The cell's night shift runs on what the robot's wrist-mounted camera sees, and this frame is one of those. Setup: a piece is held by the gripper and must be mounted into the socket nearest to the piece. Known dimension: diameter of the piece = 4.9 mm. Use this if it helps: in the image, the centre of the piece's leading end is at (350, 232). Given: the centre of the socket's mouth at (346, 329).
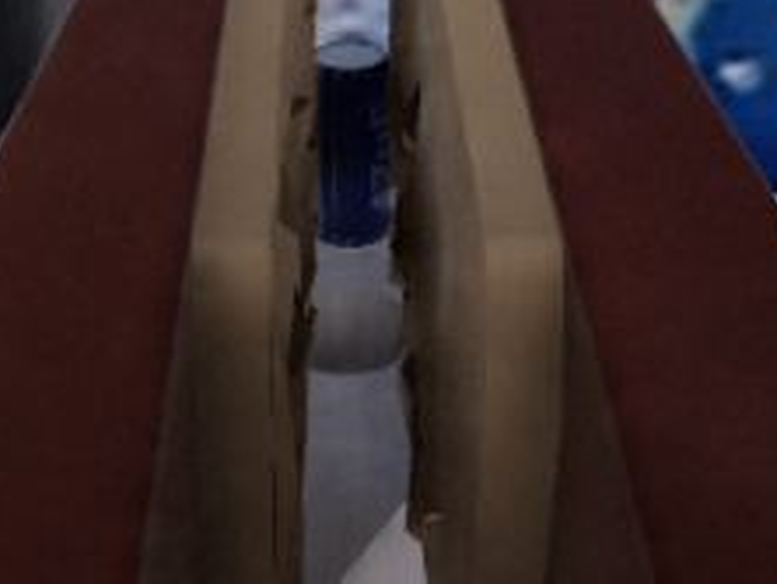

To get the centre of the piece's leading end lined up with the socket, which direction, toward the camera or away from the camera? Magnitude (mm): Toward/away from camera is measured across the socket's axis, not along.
away, 4.3 mm
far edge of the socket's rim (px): (347, 287)
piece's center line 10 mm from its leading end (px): (349, 71)
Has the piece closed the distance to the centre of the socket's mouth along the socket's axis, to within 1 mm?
no
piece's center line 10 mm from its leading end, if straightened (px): (352, 73)
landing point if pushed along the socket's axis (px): (348, 373)
